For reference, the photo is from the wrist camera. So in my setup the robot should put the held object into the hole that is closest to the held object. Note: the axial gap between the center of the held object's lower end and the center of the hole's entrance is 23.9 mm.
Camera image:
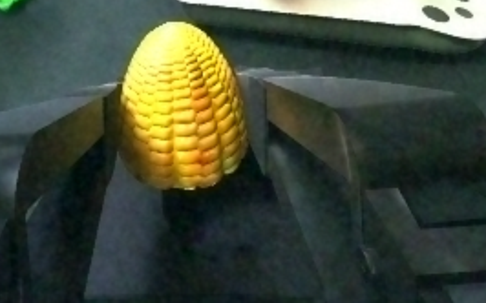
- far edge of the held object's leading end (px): (173, 100)
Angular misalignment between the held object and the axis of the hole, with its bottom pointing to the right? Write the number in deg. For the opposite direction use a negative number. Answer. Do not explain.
-8
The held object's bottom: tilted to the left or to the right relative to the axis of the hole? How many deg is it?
8° left
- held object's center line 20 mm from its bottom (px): (178, 82)
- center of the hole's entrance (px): (224, 186)
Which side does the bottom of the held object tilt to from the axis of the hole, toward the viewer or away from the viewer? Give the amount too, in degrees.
8° toward
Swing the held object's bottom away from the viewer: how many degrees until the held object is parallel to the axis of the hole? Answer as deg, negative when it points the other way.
8
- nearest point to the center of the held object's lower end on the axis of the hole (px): (212, 134)
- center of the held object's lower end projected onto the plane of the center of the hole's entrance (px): (197, 190)
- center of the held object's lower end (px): (183, 139)
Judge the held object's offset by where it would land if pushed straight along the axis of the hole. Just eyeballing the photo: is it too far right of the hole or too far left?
It's too far left.
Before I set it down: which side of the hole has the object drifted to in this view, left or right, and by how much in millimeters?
Left, 8.8 millimeters
